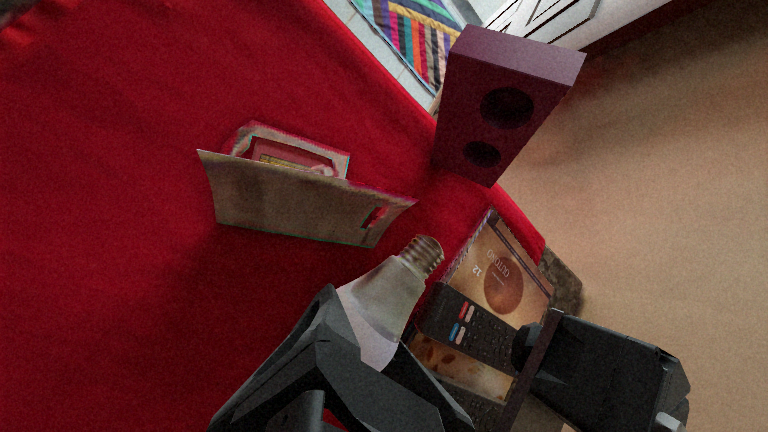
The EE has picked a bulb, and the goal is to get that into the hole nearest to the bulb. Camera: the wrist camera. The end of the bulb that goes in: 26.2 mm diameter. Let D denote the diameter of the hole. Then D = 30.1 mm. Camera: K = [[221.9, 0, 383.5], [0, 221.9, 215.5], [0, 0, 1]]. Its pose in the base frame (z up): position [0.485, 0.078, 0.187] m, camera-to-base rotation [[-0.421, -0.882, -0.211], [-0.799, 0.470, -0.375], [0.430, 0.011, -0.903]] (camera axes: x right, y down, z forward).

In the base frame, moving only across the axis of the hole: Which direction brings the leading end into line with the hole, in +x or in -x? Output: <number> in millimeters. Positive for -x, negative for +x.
0.0

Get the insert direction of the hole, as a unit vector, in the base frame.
[0.47, -0.88, 0.00]

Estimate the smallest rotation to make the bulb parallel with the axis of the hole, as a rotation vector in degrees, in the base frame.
[10, 6, 8]

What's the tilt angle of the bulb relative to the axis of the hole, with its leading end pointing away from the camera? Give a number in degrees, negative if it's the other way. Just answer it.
-5

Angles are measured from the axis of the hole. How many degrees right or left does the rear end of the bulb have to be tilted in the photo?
14° right.

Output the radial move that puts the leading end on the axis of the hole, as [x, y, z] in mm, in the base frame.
[0.0, 0.0, 0.1]

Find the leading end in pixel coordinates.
[435, 240]

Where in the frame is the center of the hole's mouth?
[480, 155]

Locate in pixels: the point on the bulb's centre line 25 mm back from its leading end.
[411, 266]

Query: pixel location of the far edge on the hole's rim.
[475, 165]

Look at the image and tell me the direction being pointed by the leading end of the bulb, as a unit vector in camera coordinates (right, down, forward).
[0.68, -0.72, 0.09]

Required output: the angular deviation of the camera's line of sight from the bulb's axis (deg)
80

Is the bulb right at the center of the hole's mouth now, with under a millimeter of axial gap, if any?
no

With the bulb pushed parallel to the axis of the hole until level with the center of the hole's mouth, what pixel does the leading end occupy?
[480, 155]
